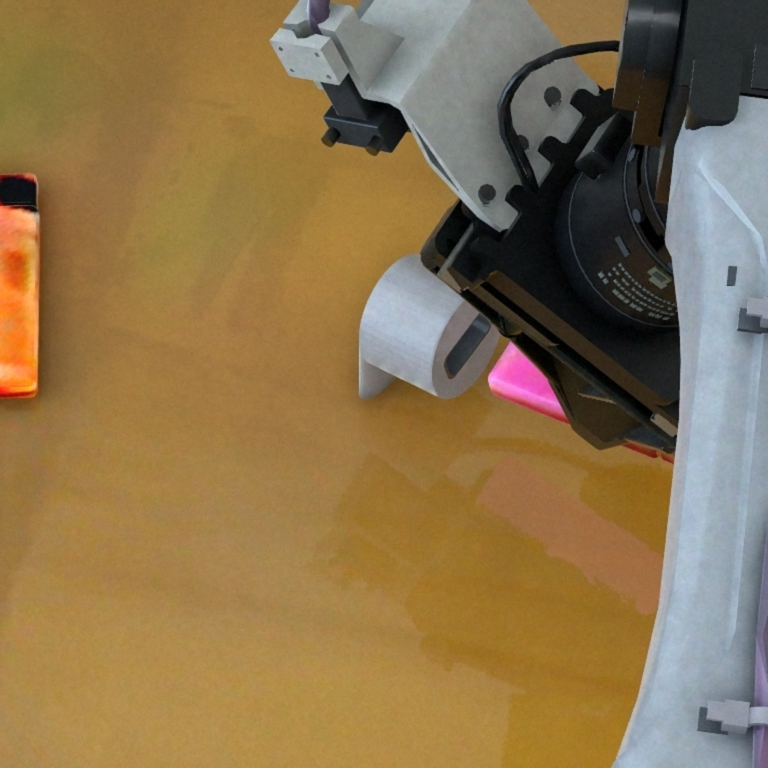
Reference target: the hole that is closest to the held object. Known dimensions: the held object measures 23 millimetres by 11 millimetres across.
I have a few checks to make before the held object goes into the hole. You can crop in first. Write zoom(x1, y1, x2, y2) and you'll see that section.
zoom(440, 270, 590, 420)
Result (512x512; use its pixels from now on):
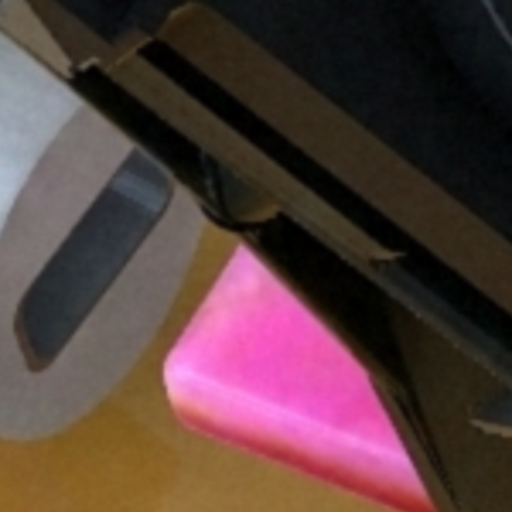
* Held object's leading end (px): x=214, y=310
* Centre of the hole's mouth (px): x=95, y=251
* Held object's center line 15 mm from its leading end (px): x=344, y=361
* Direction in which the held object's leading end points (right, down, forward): [-0.84, -0.34, 0.42]
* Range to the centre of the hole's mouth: 95.4 cm
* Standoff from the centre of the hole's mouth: 16.4 mm
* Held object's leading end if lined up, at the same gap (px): x=227, y=314
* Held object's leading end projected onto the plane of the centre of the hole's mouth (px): x=82, y=247

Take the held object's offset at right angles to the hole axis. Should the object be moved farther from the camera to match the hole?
Yes

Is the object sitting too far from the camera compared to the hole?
No

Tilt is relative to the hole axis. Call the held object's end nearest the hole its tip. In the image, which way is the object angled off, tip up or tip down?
Tip down

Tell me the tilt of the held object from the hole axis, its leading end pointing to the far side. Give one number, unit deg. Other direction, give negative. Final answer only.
-4

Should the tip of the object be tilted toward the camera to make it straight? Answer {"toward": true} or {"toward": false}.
{"toward": false}

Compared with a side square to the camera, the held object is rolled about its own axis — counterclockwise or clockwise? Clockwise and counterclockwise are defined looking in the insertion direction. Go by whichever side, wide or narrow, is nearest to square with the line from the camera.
Clockwise

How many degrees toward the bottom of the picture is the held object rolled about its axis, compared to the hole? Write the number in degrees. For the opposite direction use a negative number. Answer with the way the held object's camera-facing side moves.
-2
